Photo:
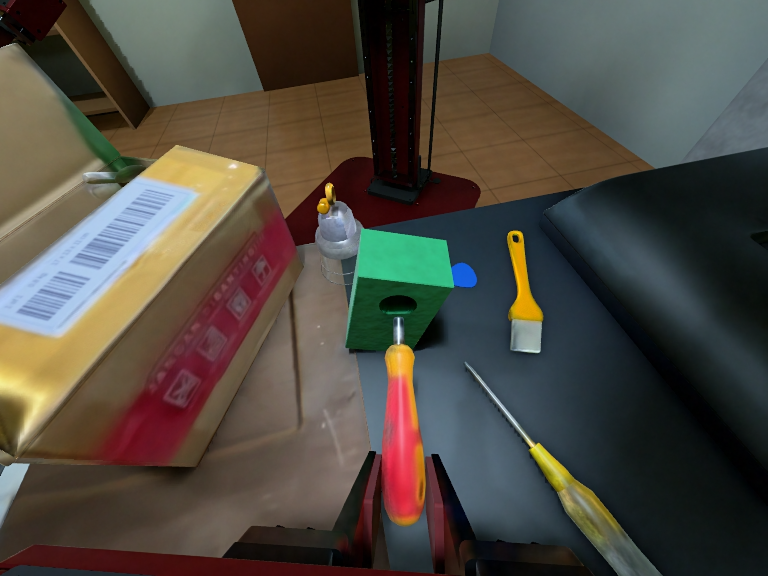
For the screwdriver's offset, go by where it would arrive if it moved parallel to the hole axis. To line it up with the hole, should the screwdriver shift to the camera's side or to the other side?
the camera's side

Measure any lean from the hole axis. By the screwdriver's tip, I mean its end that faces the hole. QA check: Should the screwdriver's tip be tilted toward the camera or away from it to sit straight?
The tip should be tilted 13° away from the camera.

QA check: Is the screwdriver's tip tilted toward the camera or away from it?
The tip is tilted 13° toward the camera.

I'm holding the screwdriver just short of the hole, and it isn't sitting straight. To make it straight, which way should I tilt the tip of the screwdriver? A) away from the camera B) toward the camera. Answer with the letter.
A
